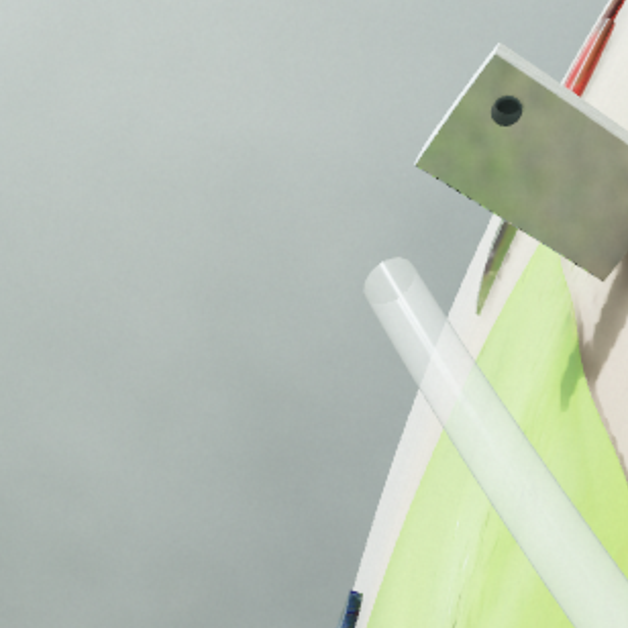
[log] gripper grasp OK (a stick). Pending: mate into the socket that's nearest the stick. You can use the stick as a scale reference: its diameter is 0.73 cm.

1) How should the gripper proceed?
Tilt the stick's back end 21° left and 26° up in the image, pivoting on its leading end. Shift the stick 9.7 mm right and 5.8 mm down in the image. Then guide it straight in.
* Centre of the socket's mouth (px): x=506, y=111
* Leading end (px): x=389, y=281
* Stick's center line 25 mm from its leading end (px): x=465, y=404
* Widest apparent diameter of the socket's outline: 33 px
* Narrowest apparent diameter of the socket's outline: 29 px
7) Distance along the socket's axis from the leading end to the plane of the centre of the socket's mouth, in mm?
Unclear when looking along the axis: about 110 to 136 mm. A side view would help.
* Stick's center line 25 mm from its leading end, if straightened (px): x=360, y=365
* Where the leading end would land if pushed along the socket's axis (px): x=464, y=100
